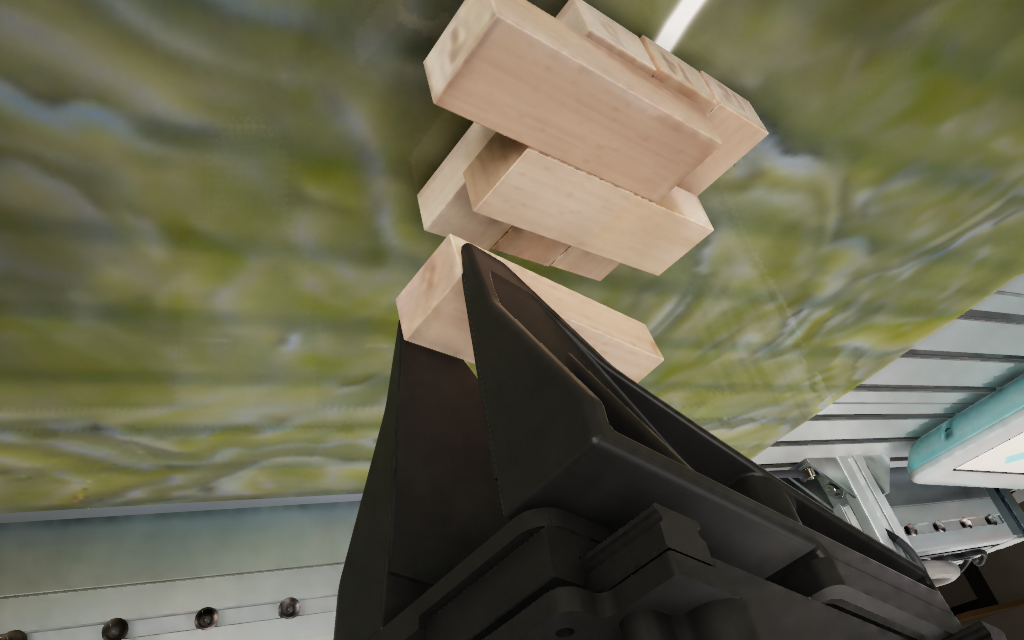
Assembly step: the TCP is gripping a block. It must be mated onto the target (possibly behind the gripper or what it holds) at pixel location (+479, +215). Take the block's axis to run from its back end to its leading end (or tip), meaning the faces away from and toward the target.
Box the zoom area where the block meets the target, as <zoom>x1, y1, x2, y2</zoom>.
<zoom>360, 60, 780, 480</zoom>
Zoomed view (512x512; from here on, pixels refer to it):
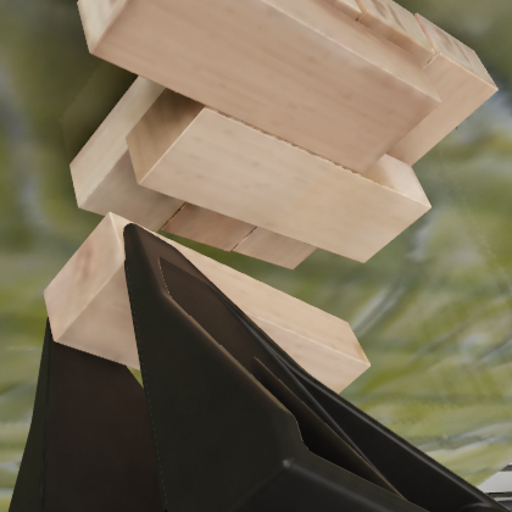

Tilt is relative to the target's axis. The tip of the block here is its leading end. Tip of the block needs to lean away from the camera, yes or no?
No

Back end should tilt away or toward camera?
away

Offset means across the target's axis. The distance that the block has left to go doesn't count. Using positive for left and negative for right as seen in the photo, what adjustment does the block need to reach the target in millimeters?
+7 mm

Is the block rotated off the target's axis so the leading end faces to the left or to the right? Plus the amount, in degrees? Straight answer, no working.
Left, 4°

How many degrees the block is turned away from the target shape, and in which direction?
4° clockwise

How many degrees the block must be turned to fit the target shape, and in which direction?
4° counterclockwise

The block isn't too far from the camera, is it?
Yes, it is.

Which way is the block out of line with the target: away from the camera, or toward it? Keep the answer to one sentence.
It is out of line away from the camera.
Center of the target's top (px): [146, 190]
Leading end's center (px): [208, 308]
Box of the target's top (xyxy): [75, 138, 216, 234]
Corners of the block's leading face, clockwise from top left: [109, 210], [348, 321], [283, 381], [42, 291]
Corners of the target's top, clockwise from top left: [134, 138], [216, 171], [156, 234], [75, 208]
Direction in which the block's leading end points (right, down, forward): [-0.26, -0.70, 0.66]
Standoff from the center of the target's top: 33 mm
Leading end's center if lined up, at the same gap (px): [175, 298]
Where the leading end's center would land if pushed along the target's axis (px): [177, 201]
